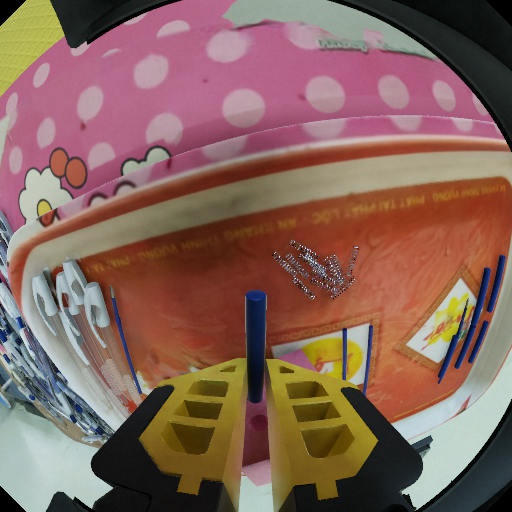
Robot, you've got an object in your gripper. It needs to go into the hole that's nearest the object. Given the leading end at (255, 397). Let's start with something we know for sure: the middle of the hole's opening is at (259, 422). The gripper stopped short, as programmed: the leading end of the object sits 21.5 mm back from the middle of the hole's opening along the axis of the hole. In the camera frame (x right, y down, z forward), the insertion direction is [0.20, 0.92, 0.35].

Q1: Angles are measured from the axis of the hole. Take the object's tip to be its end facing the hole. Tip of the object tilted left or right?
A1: Left

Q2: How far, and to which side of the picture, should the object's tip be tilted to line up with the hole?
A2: 11.2° to the right

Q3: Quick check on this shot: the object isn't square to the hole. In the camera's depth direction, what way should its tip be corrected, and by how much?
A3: Toward the camera, 4.0°

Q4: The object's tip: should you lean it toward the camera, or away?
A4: toward
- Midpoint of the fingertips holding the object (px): (255, 367)
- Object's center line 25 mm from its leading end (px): (255, 361)
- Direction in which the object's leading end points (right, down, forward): [0.00, 0.93, 0.36]
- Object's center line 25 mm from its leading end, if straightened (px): (241, 361)
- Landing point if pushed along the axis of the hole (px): (264, 419)
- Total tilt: 11.9°
